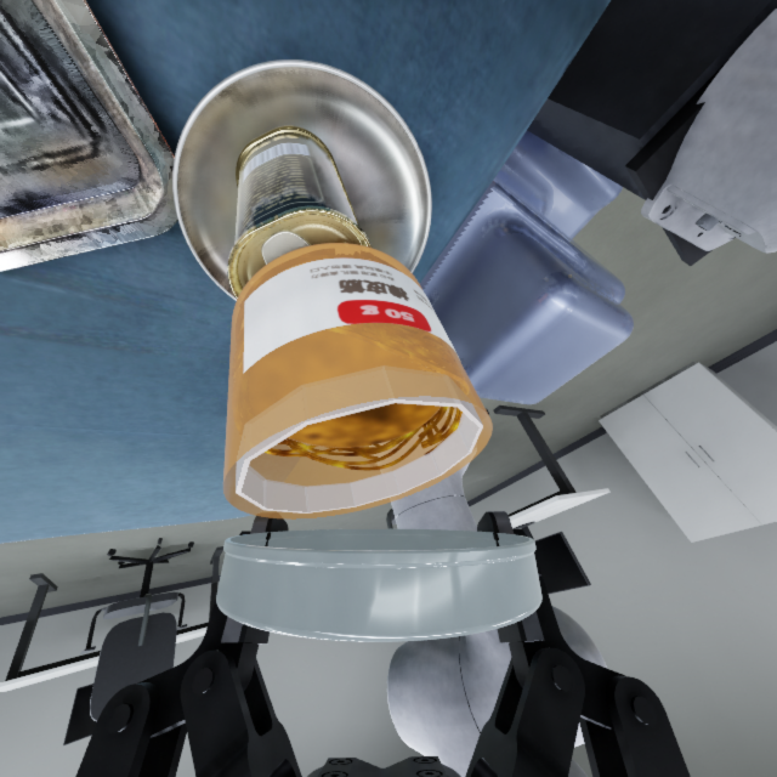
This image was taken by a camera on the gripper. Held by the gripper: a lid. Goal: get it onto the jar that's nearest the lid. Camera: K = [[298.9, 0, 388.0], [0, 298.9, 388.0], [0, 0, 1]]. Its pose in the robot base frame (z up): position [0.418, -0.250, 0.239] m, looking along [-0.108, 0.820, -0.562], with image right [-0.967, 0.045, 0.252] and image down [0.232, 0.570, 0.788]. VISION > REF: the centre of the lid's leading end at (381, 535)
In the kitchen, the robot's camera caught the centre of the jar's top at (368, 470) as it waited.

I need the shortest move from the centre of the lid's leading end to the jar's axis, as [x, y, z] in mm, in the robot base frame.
[-0.8, -5.7, 0.0]
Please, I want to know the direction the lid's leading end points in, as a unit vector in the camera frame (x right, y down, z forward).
[0.00, -0.92, 0.39]
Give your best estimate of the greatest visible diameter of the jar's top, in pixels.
252 px
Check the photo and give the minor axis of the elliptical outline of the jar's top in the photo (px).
94 px
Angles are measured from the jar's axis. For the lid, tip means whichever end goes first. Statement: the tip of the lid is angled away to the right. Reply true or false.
true
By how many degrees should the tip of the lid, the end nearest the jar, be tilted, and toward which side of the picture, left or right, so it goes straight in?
15° to the left
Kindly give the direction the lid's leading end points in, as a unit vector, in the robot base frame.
[-0.26, -0.21, -0.94]
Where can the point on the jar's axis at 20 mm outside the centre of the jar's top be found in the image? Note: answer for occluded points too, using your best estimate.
(383, 536)
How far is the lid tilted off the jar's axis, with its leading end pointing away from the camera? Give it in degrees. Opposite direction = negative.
-13
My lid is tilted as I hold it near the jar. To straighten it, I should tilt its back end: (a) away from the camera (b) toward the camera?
b
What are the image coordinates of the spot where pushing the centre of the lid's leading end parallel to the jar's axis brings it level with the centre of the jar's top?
(368, 476)
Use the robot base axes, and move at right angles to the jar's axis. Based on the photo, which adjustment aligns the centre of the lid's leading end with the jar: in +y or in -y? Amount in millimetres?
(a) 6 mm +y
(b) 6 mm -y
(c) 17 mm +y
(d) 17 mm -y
b
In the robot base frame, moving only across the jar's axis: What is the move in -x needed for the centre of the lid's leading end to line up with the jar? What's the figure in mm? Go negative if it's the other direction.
1
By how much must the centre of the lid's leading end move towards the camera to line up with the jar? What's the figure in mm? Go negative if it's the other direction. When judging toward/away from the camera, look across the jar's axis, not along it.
6
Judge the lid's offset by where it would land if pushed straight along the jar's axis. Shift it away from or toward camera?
Toward
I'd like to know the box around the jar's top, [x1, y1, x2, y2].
[236, 400, 481, 512]
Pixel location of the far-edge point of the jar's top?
(375, 501)
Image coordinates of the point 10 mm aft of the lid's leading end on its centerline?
(381, 573)
